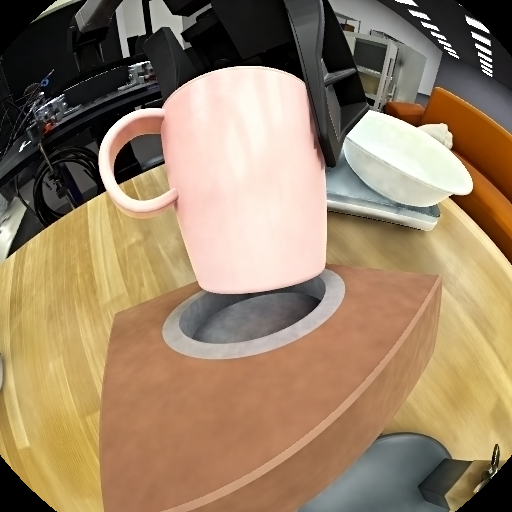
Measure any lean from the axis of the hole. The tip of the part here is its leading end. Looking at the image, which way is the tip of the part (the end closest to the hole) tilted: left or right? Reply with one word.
left

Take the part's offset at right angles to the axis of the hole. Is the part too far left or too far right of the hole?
right

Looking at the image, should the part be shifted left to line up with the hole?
Yes

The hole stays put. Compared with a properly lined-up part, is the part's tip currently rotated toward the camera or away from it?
The tip is rotated 6° toward the camera.

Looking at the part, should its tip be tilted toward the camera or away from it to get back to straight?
away

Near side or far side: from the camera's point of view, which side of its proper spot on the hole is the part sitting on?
Far side

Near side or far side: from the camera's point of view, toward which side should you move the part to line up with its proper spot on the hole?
Near side

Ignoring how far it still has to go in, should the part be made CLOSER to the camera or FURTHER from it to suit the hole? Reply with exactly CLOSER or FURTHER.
CLOSER
